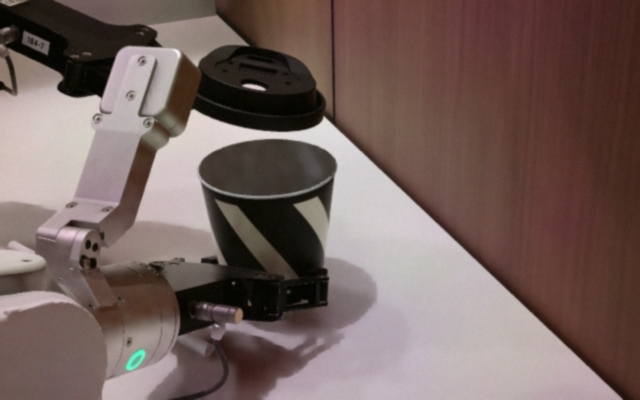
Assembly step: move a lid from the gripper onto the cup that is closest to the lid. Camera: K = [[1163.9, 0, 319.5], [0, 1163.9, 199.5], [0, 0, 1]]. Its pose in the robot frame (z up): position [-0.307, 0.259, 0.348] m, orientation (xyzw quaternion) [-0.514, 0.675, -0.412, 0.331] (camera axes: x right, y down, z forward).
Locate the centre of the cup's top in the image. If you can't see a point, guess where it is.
(267, 166)

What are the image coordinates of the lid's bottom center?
(252, 102)

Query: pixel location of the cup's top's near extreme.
(269, 197)

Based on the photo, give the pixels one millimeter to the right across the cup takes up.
1.6

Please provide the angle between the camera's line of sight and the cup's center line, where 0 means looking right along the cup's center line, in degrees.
66°

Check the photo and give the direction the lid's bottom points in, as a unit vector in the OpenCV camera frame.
[-0.19, 0.89, 0.41]

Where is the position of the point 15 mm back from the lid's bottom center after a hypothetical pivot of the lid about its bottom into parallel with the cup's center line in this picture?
(251, 79)

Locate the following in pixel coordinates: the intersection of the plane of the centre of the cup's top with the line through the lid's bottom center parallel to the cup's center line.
(255, 161)

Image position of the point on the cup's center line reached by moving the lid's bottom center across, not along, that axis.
(264, 107)

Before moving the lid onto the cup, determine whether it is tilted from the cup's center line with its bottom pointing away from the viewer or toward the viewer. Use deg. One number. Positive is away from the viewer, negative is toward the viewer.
-1

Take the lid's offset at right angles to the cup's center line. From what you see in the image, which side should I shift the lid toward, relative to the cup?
The right

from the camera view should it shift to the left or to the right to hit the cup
to the right

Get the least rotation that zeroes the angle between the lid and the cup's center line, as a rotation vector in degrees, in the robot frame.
[-13, 1, 0]

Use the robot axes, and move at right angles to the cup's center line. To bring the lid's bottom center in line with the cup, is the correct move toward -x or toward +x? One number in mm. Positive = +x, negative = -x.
-9.8

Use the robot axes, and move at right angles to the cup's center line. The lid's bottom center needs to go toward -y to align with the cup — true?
yes

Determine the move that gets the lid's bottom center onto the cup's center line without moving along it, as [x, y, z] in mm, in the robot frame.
[-9.8, -5.3, 0.0]

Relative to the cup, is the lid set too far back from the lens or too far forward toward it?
Too far back from the lens, 8.7 mm.

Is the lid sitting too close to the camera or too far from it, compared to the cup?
Too far

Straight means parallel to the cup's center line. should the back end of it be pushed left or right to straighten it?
left

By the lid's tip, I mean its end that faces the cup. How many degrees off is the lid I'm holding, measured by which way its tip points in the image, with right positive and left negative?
-13°
